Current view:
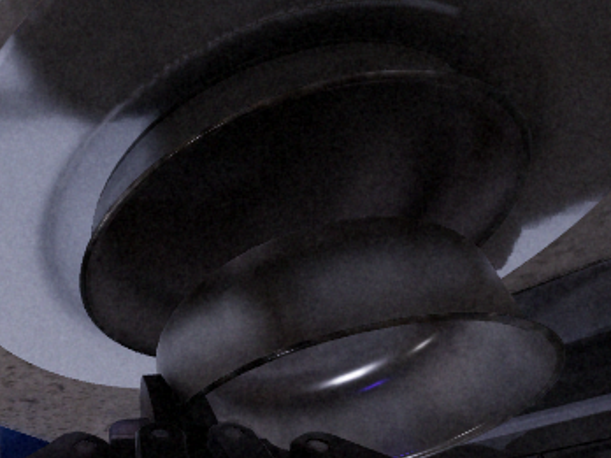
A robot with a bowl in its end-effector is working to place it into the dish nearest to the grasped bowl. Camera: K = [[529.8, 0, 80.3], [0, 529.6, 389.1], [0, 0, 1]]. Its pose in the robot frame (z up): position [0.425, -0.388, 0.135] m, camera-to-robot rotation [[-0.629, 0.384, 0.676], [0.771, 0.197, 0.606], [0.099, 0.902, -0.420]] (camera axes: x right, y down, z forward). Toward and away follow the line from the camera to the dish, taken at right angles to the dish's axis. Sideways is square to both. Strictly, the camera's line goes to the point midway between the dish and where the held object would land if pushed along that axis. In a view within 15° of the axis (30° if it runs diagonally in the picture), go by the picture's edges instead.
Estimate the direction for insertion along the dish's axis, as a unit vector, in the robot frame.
[0.00, 0.00, -1.00]
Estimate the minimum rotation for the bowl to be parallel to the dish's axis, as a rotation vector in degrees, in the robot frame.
[-4, 3, 0]
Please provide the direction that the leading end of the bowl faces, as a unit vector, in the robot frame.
[0.05, 0.07, -1.00]
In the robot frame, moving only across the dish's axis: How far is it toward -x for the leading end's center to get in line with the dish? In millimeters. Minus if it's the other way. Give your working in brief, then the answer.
Move to the right ≈ -0.8 mm, along [-0.93, 0.38, 0.00]
Move further from the camera ≈ -16.6 mm, along [0.38, 0.93, 0.00]
x: -0.8 × -0.93 + -16.6 × 0.38 = -5.6 mm
Answer: +5.6
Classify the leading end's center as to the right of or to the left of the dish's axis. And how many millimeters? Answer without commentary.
0.8 mm right
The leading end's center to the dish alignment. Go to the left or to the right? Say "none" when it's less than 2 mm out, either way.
none
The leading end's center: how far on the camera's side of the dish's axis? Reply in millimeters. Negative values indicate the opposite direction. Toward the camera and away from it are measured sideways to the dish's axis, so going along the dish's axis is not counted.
-16.6
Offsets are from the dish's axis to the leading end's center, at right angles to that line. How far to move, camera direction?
16.6 mm toward the camera.
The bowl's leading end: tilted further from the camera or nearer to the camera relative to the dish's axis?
further
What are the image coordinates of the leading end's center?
(300, 317)
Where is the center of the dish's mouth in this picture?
(281, 267)
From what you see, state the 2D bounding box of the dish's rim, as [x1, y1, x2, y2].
[88, 84, 518, 360]
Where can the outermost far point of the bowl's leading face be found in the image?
(318, 373)
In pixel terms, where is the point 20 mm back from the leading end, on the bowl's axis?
(317, 366)
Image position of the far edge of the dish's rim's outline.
(307, 344)
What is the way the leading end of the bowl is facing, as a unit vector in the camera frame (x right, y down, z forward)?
[-0.07, -0.87, 0.50]
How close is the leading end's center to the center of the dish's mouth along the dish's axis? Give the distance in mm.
11.1 mm
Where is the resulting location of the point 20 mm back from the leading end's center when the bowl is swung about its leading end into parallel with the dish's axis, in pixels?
(317, 368)
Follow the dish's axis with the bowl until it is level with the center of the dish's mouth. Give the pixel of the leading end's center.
(291, 290)
